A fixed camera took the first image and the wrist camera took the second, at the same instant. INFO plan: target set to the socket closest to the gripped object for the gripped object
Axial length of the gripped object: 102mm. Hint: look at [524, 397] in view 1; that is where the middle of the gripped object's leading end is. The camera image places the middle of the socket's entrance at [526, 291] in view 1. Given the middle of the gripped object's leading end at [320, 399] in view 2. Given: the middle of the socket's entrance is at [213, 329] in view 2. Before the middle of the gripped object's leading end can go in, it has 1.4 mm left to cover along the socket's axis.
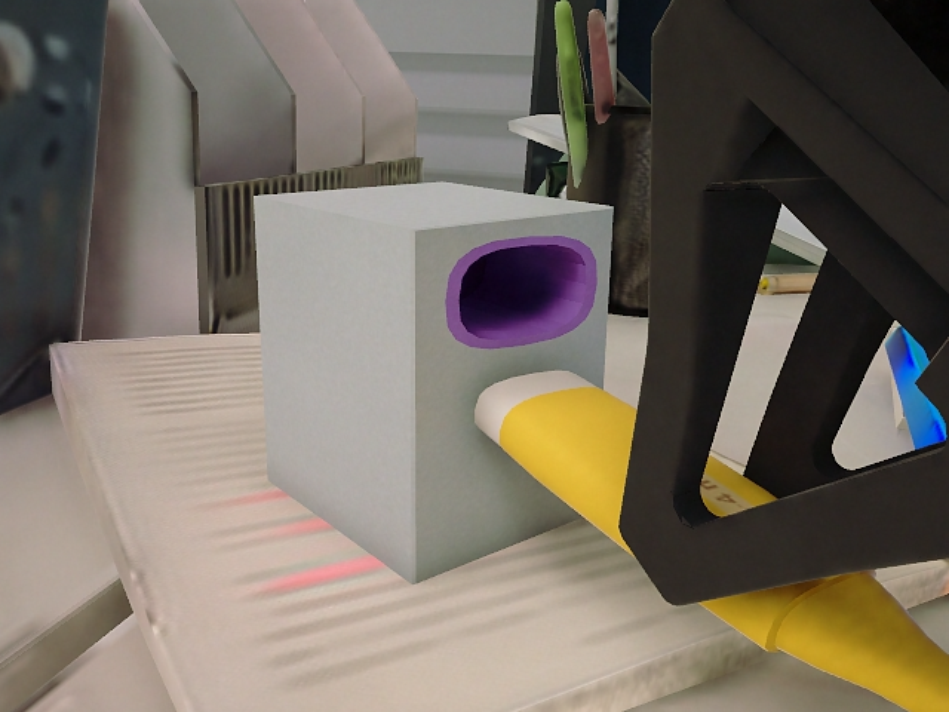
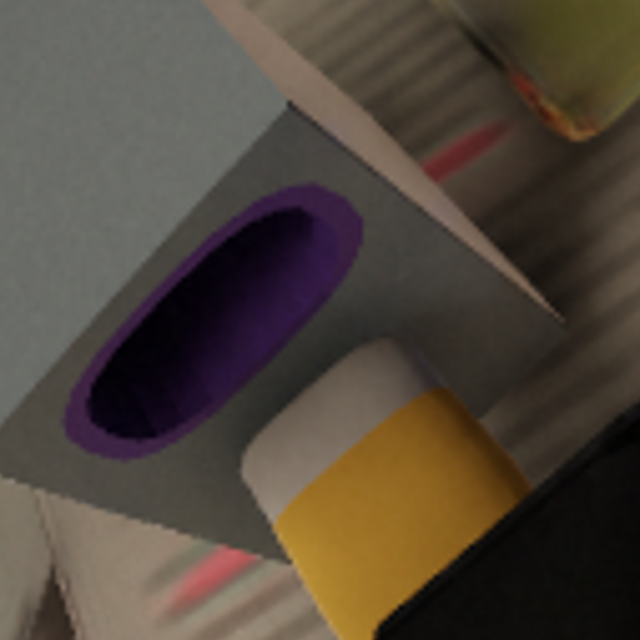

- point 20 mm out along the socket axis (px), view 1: [605, 311]
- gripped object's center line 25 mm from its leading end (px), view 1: [612, 459]
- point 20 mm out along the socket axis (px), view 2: [303, 463]
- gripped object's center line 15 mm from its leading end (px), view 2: [391, 499]
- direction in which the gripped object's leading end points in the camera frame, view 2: [-0.57, -0.71, 0.40]
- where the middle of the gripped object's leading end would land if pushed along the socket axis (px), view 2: [314, 391]
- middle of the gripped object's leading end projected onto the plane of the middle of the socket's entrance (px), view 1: [518, 395]
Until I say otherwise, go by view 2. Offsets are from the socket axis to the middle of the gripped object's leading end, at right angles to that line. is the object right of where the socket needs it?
yes
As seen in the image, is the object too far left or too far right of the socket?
Too far right
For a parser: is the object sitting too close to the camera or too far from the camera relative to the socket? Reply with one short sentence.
It is too far from the camera.
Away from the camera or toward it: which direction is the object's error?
Away from the camera.
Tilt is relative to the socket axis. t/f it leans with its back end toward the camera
false
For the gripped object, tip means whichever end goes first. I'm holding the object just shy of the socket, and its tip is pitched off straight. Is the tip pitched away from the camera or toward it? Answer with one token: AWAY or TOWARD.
TOWARD
